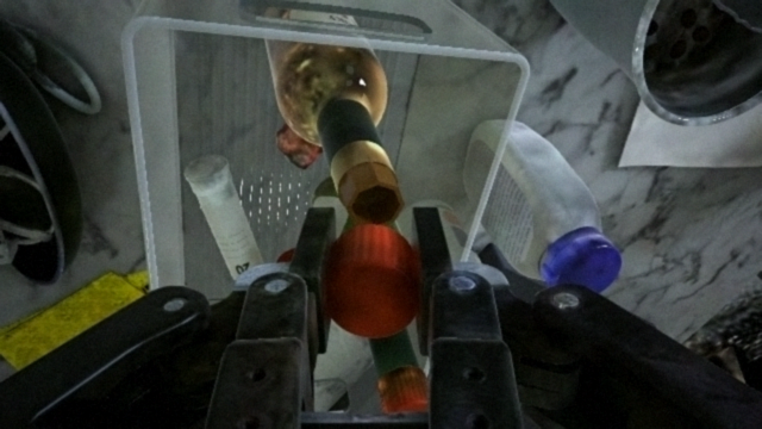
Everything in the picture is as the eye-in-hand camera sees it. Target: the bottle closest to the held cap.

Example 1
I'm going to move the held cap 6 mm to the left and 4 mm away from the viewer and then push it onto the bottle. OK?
Not yet. That move goes the wrong way. Swing the held cap's back end 9 degrees to the right and 13 degrees away from the viewer, pivoting on its leading end. Move the held cap 6 mm to the right and 4 mm away from the viewer. Then slide it straight on.

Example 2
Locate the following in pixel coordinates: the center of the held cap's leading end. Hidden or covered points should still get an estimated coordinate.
(372, 260)

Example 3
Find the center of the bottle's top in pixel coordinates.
(375, 206)

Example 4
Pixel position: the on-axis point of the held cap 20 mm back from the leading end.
(372, 305)

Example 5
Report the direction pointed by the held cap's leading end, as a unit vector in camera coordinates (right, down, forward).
[-0.02, -0.45, 0.89]

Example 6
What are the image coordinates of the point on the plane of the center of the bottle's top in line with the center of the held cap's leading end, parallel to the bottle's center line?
(353, 202)

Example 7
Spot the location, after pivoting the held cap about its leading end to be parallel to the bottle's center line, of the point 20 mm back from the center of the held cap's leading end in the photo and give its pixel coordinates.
(389, 315)
